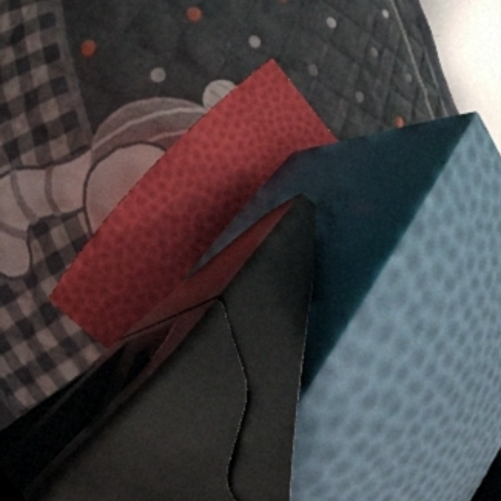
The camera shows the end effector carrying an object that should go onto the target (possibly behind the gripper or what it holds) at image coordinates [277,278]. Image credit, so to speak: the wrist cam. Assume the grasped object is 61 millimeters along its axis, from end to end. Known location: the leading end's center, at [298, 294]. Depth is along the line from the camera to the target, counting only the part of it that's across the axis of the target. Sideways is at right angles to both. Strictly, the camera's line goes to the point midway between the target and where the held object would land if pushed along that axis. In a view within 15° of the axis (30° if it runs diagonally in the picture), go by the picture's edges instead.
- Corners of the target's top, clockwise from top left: [273, 55], [426, 248], [306, 451], [45, 300]
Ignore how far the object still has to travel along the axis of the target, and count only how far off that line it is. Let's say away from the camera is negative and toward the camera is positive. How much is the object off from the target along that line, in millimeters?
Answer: -4 mm
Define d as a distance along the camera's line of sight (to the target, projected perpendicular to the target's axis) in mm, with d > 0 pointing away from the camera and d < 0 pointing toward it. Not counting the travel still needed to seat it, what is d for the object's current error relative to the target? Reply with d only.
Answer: 4
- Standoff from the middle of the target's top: 9 mm
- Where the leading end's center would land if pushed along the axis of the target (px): [284, 288]
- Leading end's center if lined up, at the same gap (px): [290, 283]
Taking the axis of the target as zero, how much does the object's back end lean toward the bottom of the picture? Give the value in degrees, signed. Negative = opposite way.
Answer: 1
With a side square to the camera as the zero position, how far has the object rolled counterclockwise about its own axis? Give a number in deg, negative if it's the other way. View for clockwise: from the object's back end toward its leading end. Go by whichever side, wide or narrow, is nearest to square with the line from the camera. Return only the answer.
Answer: -11
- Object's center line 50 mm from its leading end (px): [431, 350]
